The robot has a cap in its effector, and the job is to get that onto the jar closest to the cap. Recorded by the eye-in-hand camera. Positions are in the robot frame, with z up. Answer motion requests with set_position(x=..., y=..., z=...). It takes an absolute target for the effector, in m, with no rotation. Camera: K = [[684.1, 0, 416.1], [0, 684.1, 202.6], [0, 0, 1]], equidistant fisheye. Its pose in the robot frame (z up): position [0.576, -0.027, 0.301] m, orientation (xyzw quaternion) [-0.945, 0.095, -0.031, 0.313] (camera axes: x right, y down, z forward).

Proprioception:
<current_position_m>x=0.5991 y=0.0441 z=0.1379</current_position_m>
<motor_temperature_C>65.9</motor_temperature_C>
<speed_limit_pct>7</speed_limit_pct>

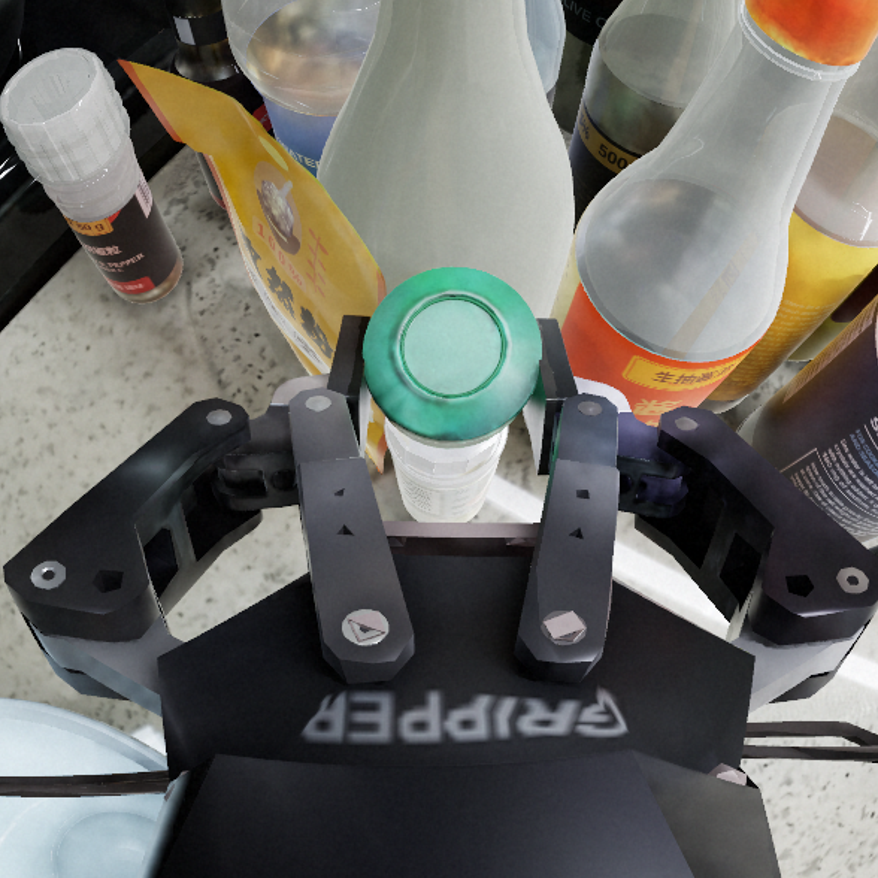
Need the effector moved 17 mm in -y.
set_position(x=0.5991, y=0.0271, z=0.1379)

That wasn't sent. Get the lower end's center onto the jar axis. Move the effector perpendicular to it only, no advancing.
set_position(x=0.5993, y=0.0460, z=0.1379)
